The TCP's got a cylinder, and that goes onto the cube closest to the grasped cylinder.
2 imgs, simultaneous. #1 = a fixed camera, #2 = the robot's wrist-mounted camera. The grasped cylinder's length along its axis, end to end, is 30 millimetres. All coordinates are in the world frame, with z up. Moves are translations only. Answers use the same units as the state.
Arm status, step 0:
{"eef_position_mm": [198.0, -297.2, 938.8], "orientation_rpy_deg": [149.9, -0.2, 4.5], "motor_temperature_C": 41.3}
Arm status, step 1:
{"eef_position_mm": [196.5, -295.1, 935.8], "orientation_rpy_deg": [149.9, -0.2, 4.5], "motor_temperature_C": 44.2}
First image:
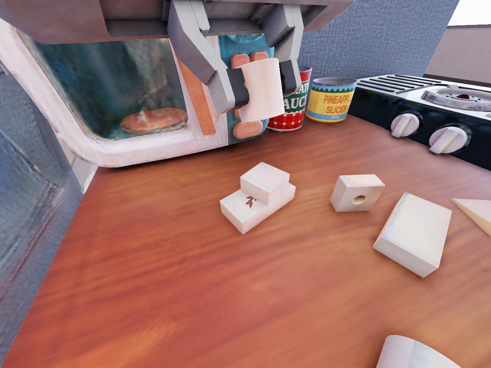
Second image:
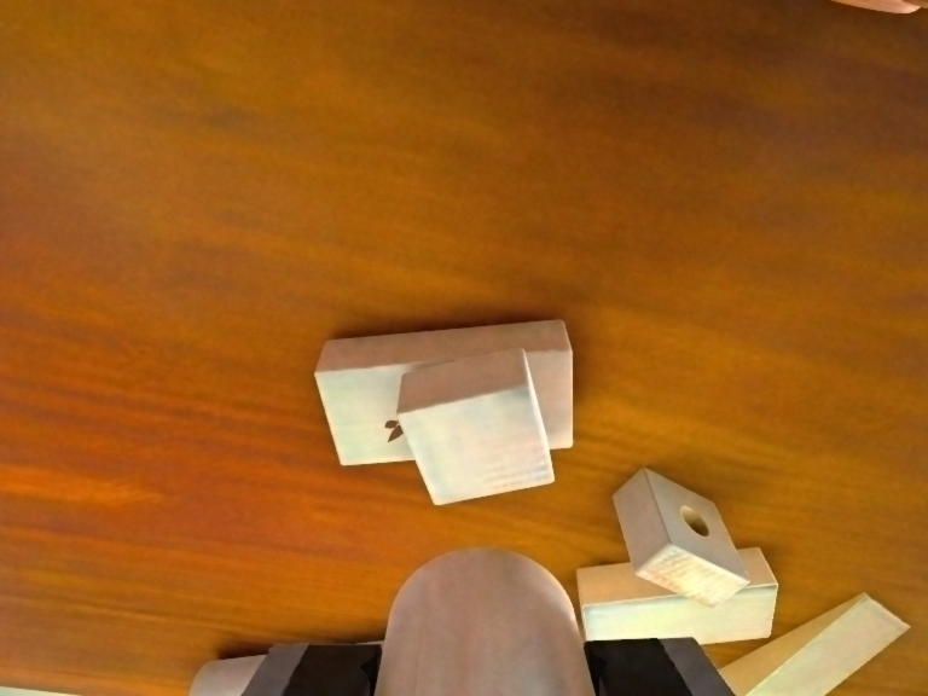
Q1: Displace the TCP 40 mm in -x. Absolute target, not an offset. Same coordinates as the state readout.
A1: [156.5, -295.1, 935.8]
